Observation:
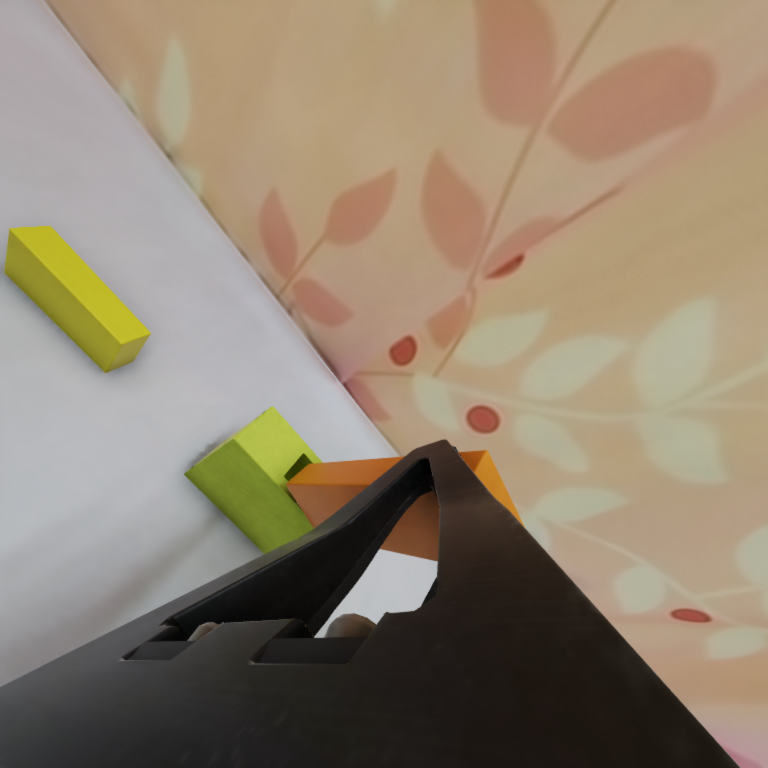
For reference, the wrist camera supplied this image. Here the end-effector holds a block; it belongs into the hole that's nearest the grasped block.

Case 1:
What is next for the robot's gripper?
Tilt the block's rear end 12 degrees toward the top of the picture and 9 degrees further from the camera, pivoting on its leading end. Twist it 7 degrees anticlockwise, as seen from its rear end. Move the block 0.0048 m toward the top of the picture and 0.0067 m further from the camera. Then slide it straight in.
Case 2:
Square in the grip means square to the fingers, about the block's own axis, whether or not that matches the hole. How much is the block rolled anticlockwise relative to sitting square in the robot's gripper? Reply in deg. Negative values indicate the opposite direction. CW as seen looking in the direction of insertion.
0
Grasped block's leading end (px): (313,499)
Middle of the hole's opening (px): (315,487)
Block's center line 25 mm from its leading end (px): (347,501)
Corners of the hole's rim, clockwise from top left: (303,452), (342,496), (327,523), (283,476)
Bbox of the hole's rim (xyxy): [283, 452, 342, 523]
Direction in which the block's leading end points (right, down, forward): [-0.69, 0.22, 0.69]
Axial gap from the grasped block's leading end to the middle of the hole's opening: 0.0049 m
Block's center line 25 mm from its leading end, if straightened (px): (351,485)
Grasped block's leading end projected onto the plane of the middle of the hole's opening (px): (307,501)
